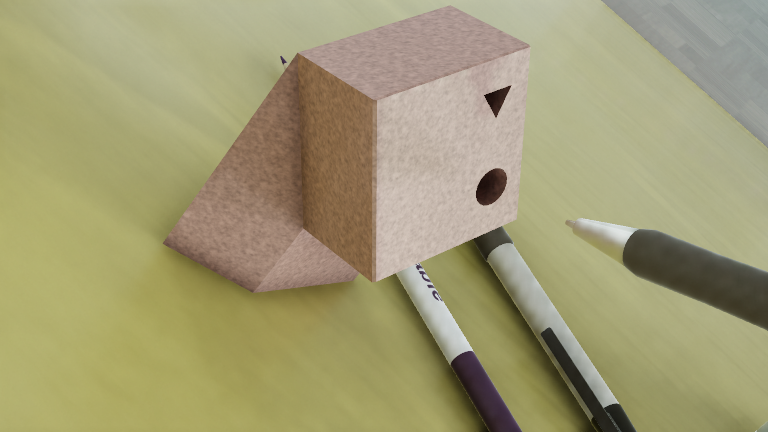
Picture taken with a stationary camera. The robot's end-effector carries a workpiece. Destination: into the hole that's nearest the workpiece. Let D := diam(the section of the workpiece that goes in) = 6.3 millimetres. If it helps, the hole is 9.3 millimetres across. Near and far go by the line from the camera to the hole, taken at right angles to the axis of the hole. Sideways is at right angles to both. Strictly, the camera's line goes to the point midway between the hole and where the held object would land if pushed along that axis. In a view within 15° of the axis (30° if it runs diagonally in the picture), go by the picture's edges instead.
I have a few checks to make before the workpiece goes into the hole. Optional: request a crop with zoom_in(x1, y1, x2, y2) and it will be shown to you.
zoom_in(410, 60, 730, 380)
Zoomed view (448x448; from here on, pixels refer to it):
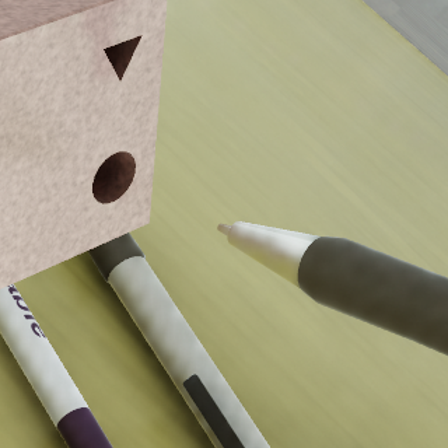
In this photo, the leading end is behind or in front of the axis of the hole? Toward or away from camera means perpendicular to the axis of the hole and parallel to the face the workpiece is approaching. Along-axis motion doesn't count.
in front
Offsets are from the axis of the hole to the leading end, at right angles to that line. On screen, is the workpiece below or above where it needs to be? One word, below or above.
above
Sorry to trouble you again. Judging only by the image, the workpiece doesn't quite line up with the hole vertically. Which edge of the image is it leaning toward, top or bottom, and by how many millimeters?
Top, 2 mm
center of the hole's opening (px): (114, 177)
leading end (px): (219, 227)
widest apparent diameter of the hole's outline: 58 px
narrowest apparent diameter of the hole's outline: 36 px
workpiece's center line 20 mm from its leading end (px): (325, 267)
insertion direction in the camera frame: [-0.61, -0.44, 0.66]
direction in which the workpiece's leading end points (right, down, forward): [-0.65, -0.29, 0.70]
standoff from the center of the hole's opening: 23 mm
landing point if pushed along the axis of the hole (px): (116, 162)
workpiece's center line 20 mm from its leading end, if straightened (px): (318, 288)
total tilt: 9°
